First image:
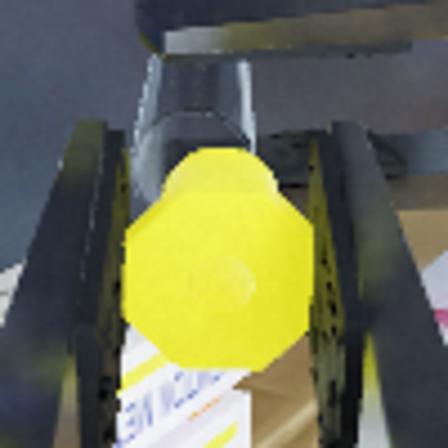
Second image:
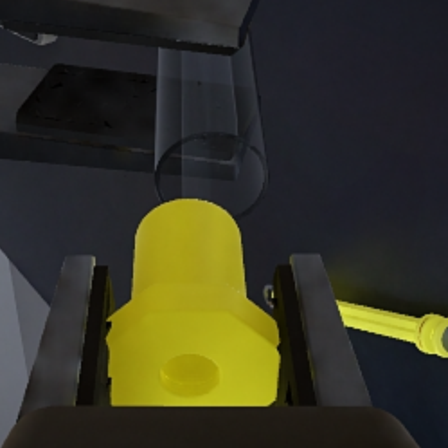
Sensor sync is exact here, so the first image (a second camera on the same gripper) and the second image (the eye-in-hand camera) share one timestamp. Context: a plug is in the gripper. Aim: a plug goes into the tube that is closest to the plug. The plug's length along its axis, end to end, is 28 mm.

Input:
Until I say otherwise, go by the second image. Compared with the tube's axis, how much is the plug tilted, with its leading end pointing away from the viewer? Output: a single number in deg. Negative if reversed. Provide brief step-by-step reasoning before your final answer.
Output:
If it were straight, the plug would be seen about 39° from end-on
It's seen about 39° from end-on
Its back end leans 39 - 39 = 0°
Answer: 0

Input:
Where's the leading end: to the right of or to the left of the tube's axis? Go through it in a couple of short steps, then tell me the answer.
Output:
Leading end at (187, 239), tube at (211, 181)
Gap along the axis ≈ 14.7 mm
Pushed straight in, it lands at (186, 182)
Its miss has a component of 25.2 px to the left
Scale that way ≈ 6.13 px/mm
Offset = 25.2 / 6.13 = 4.1 mm
Answer: Left
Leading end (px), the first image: (220, 201)
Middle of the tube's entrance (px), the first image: (193, 168)
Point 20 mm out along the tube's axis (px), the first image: (190, 215)
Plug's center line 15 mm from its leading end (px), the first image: (221, 242)
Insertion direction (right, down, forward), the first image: [0.06, -0.19, 0.98]
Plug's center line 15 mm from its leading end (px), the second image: (189, 306)
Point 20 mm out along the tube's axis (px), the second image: (216, 261)
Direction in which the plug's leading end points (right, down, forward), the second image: [0.02, -0.62, 0.78]
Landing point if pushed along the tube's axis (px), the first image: (220, 168)

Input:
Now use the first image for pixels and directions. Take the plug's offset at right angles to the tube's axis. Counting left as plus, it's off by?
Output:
-4.1 mm

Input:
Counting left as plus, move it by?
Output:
4.1 mm

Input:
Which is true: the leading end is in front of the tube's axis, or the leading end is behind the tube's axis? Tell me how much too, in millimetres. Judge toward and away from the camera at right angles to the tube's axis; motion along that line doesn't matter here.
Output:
0.2 mm in front
